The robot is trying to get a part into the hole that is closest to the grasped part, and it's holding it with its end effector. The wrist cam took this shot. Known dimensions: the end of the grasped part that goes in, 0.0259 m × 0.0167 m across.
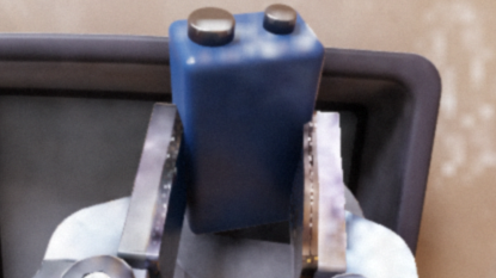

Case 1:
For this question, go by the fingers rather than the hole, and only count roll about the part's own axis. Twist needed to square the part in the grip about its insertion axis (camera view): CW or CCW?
CW
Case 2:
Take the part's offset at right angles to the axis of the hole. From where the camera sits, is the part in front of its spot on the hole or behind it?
in front
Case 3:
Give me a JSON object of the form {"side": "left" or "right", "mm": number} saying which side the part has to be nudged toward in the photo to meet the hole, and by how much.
{"side": "right", "mm": 8}
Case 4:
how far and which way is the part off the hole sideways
8 mm left
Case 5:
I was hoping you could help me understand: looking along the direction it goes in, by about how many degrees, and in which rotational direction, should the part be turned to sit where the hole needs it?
20° clockwise
